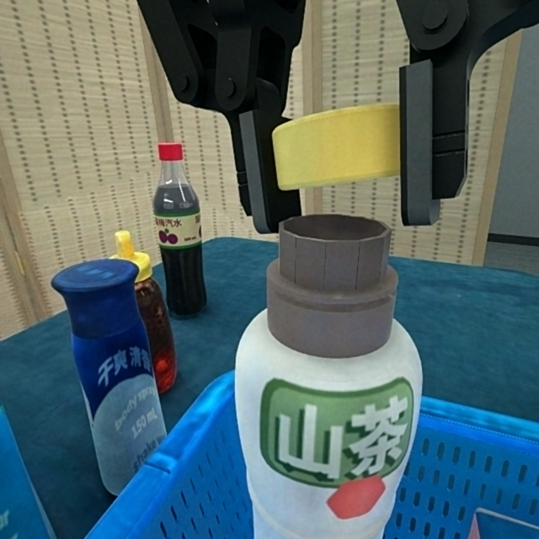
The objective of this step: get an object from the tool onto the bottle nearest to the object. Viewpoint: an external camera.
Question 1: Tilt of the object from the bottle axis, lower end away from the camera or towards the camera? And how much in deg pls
Towards, 7 deg
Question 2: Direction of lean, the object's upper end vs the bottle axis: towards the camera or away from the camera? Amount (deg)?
Away, 7 deg
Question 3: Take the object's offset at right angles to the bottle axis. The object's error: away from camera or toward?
Away from the camera.
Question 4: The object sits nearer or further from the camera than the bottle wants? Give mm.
Further, 5 mm.
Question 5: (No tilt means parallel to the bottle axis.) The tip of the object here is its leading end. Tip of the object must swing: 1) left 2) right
1
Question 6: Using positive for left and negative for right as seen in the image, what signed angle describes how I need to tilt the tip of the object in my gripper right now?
8°
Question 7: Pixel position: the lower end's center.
(343, 182)
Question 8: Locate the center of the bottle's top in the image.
(333, 225)
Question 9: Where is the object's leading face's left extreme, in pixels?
(279, 190)
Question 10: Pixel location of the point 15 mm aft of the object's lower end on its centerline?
(339, 131)
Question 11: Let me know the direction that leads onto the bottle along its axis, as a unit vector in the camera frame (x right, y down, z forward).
[0.01, 0.93, 0.37]
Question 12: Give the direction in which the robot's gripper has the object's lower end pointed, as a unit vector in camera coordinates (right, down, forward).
[0.13, 0.96, 0.23]
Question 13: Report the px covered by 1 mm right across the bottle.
3.3
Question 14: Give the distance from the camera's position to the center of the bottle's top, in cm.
11.0 cm
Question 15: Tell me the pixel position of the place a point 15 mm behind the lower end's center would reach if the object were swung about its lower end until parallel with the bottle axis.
(346, 130)
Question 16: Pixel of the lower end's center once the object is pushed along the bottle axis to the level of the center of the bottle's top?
(340, 222)
